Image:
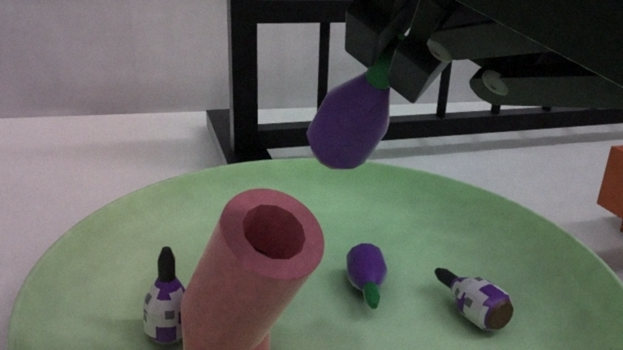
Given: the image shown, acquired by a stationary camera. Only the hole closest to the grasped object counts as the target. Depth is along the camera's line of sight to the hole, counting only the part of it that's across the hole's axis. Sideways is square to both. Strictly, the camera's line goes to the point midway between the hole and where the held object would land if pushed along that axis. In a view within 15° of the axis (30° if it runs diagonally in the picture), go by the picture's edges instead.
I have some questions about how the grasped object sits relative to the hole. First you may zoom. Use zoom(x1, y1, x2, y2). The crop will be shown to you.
zoom(170, 0, 510, 340)
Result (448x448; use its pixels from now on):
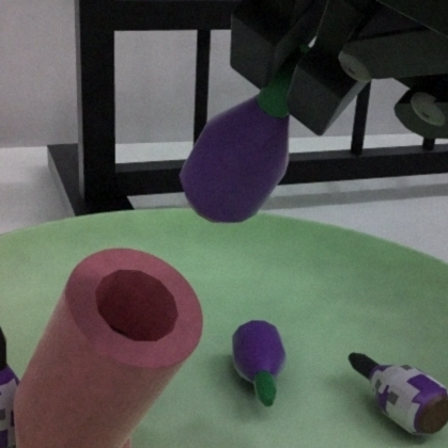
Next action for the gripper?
Move the grasped object 1.9 mm left and 5.5 mm towards the camera. Then push it straight in.
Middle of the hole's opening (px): (137, 304)
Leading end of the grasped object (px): (212, 201)
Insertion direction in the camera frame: [-0.38, 0.63, 0.68]
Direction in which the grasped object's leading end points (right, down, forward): [-0.39, 0.62, 0.68]
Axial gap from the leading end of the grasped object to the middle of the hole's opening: 28.0 mm
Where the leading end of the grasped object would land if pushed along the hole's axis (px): (156, 291)
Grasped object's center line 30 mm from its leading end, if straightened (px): (292, 70)
